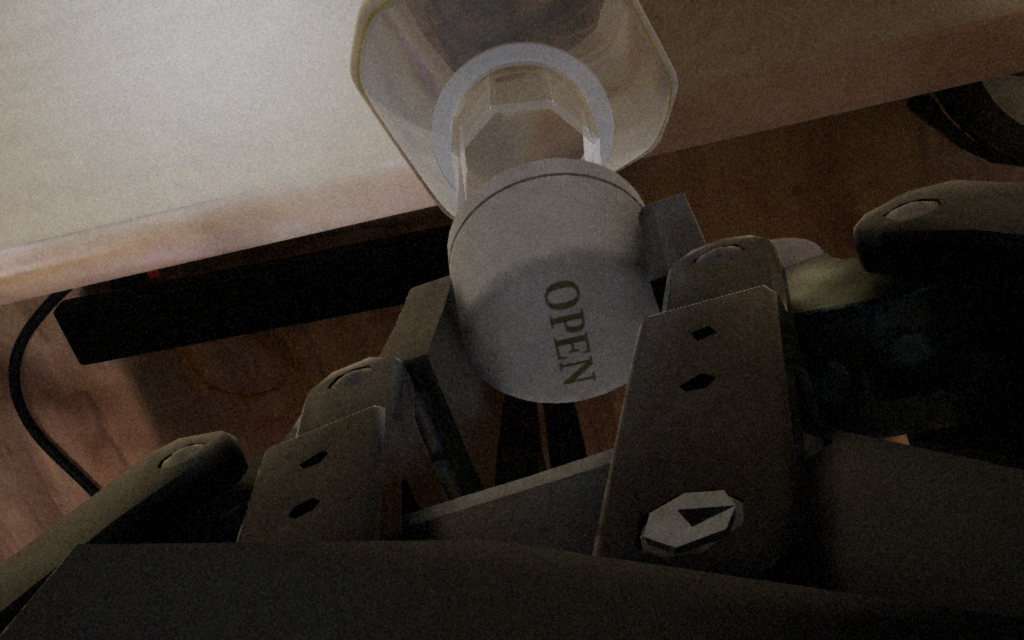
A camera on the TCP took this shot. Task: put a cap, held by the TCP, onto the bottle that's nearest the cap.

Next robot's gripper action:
Tilt the cap's back end 3° to the left and 14° toward the viewer, pivoting on its leading end. Shift the cap 1.9 mm to the left and 5.4 mm toward the viewer. Then slide it straight on.
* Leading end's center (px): (548, 242)
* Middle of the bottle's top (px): (527, 174)
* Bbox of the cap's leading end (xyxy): [447, 156, 648, 318]
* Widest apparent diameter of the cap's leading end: 203 px
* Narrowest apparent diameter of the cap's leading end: 158 px
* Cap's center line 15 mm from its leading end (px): (563, 307)
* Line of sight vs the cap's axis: 39°
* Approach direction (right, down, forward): [-0.03, -0.49, 0.87]
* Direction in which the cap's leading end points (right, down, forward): [-0.11, -0.67, 0.74]
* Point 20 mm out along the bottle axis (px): (533, 224)
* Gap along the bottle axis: 15.5 mm
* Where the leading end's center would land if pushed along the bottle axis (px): (542, 202)
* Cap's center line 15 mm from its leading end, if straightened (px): (555, 287)
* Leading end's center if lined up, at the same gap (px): (531, 211)
